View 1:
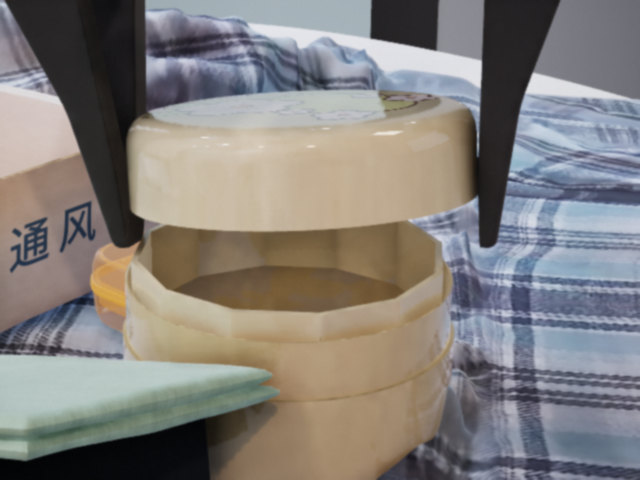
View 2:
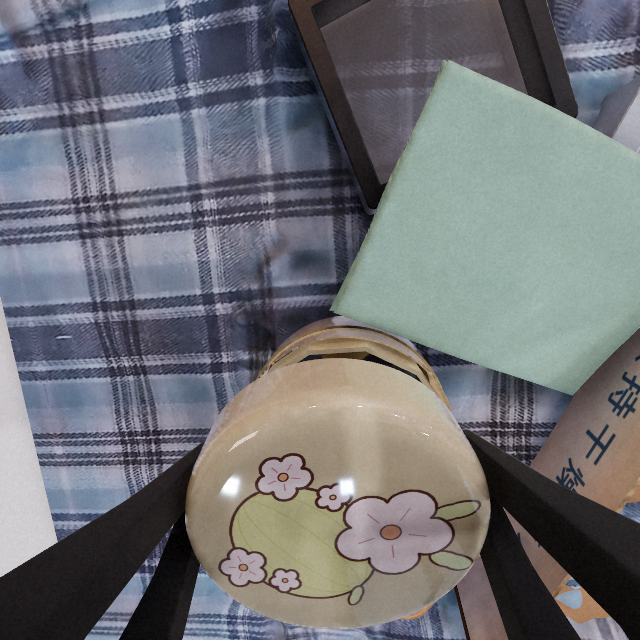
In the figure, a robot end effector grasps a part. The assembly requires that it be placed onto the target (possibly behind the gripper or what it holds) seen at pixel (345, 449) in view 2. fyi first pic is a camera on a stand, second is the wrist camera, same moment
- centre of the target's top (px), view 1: (289, 251)
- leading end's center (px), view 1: (304, 196)
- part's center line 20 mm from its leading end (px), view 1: (299, 103)
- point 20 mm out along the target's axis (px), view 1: (290, 164)
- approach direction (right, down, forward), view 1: [-0.02, 0.93, 0.36]
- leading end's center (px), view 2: (334, 476)
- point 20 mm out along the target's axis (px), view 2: (344, 490)
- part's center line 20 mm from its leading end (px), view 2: (338, 541)
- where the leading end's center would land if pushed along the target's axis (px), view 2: (336, 451)
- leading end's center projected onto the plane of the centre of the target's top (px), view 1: (303, 250)

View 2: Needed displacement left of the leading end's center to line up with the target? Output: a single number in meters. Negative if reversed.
-0.0028

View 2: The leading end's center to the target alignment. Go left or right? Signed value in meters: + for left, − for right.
-0.0028

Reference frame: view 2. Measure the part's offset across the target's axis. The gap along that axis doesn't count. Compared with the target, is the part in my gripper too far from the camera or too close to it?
It's too far from the camera.

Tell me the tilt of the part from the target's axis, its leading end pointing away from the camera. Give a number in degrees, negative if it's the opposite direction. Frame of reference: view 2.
-9

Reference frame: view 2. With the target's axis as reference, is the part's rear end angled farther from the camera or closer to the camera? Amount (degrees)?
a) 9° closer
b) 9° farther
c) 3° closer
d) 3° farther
b

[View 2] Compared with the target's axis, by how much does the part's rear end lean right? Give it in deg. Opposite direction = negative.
5

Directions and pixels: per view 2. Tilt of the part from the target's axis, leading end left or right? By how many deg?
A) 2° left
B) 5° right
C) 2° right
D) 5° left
D

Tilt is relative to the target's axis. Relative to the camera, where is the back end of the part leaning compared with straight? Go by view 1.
Away from the camera

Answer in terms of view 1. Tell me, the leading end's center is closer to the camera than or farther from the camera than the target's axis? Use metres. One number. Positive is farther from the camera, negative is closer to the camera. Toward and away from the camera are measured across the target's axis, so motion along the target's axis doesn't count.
0.0005
